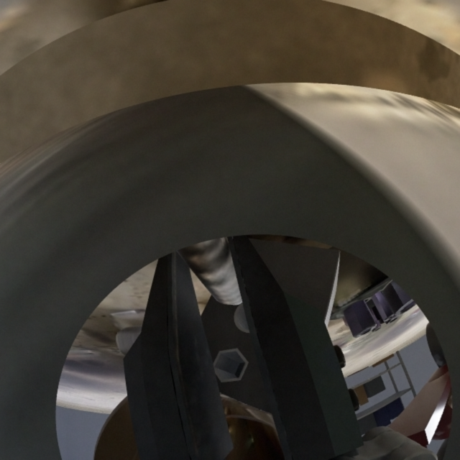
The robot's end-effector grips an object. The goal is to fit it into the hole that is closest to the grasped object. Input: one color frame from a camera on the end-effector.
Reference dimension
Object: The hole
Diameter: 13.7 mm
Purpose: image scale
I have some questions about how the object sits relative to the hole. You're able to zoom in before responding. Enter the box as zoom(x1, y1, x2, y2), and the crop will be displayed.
zoom(160, 210, 300, 350)
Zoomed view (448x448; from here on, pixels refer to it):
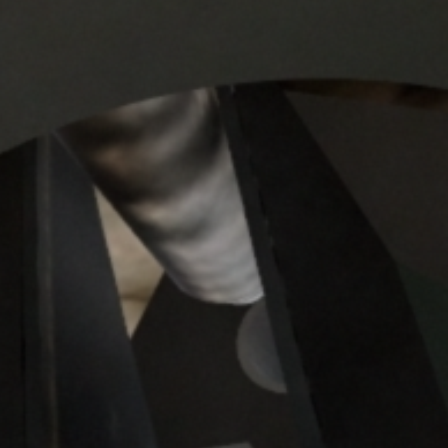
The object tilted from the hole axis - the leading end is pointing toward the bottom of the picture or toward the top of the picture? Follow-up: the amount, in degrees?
0 degrees
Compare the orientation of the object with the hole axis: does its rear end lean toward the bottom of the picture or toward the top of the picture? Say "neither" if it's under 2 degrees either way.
neither
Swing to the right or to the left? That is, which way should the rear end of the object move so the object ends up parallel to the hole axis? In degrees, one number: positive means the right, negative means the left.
-1
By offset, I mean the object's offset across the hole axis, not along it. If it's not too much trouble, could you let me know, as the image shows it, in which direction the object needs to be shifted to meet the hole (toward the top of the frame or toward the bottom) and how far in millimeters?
Toward the top of the frame, 3 mm
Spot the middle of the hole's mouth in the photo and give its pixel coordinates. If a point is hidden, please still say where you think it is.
(293,337)
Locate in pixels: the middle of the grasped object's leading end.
(246,281)
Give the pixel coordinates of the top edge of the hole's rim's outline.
(291,292)
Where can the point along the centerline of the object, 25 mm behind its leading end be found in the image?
(160,150)
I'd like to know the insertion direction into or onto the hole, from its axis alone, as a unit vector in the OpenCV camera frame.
[0.33, 0.65, 0.69]
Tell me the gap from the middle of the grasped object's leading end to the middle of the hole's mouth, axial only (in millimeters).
24 mm
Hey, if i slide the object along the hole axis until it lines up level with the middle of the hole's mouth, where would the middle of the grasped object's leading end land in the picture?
(301,353)
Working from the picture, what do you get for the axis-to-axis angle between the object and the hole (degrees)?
1 degree
